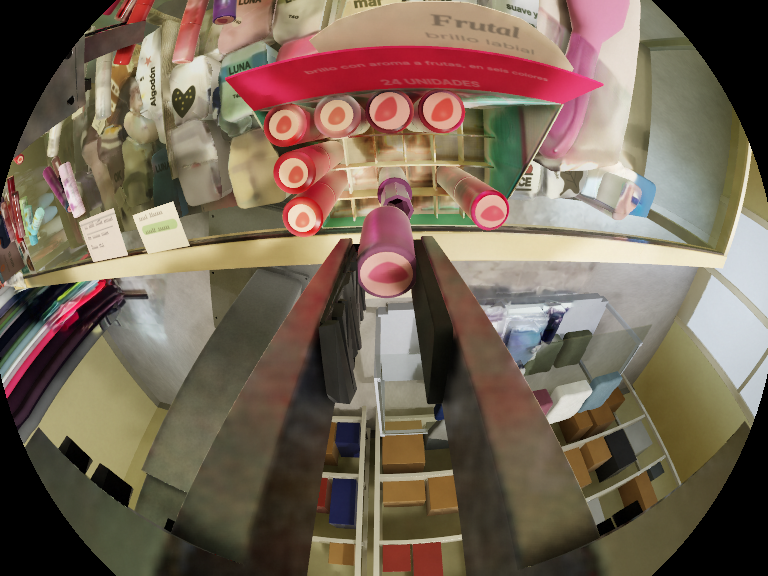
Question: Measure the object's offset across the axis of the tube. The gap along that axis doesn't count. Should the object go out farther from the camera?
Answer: No

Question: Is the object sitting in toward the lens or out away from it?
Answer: out

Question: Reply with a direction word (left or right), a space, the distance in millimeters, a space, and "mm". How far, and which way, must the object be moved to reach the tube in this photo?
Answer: right 4.6 mm

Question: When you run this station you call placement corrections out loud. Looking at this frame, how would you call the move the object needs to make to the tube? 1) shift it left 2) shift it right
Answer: 2

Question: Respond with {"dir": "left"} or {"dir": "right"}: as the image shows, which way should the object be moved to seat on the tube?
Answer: {"dir": "right"}

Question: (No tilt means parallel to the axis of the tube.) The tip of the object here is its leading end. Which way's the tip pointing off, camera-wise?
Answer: Toward the camera.

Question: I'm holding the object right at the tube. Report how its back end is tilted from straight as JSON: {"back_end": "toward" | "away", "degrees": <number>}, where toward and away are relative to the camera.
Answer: {"back_end": "away", "degrees": 4}
